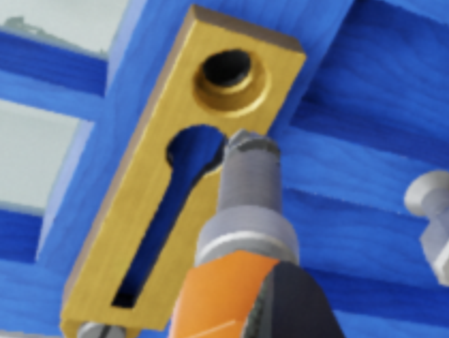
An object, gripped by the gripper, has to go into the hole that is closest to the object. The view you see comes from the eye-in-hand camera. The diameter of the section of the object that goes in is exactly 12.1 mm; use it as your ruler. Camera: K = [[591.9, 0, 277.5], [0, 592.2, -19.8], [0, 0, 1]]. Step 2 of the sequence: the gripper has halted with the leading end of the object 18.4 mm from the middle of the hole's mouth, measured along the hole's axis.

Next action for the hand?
Swing the object's tail end 11° right and 5° away from the camera, pivoting on its leading end. Shift the object 2.6 mm towards the camera. Then slide it straight in.
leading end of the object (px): (253, 135)
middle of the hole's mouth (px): (231, 82)
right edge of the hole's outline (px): (266, 72)
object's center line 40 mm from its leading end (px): (246, 286)
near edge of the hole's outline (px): (222, 52)
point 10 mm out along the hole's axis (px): (237, 106)
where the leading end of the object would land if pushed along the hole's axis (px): (240, 89)
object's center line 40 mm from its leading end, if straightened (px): (297, 290)
